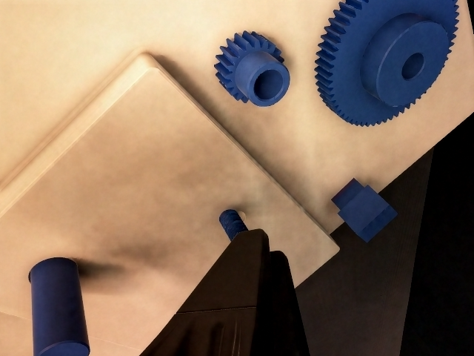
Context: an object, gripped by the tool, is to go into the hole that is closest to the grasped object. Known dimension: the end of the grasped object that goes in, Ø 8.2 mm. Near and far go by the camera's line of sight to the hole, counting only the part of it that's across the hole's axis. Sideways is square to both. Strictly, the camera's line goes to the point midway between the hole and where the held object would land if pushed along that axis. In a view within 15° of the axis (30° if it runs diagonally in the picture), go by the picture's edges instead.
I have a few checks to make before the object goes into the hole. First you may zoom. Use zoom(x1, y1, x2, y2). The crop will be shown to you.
zoom(170, 180, 270, 280)
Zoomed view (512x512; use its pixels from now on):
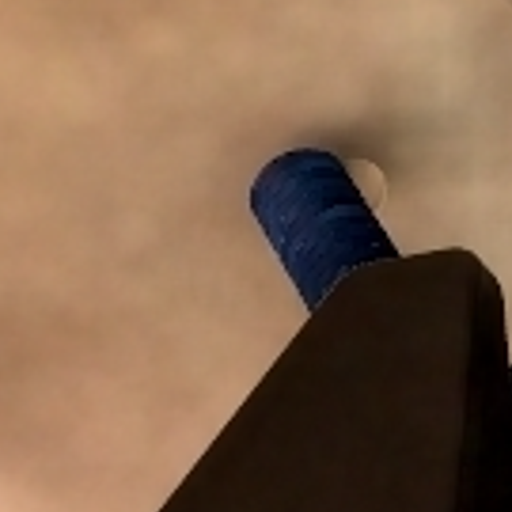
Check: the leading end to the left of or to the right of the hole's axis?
left
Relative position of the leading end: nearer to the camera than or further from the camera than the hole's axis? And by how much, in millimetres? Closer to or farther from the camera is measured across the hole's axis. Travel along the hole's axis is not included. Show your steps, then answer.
Leading end at [296, 187], hole at [335, 202]
Gap along the axis ≈ 2.0 mm
Pushed straight in, it lands at [287, 171]
Its miss has a component of 51.6 px nearer to the camera
Scale that way ≈ 8.17 px/mm
Offset = 51.6 / 8.17 = 6.3 mm
=> nearer, 6.3 mm
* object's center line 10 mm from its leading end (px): [340, 261]
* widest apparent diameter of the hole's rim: 109 px
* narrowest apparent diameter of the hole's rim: 71 px
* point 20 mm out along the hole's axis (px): [438, 371]
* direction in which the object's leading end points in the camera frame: [-0.36, -0.49, 0.80]
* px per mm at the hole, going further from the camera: 8.0
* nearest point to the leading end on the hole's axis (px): [344, 217]
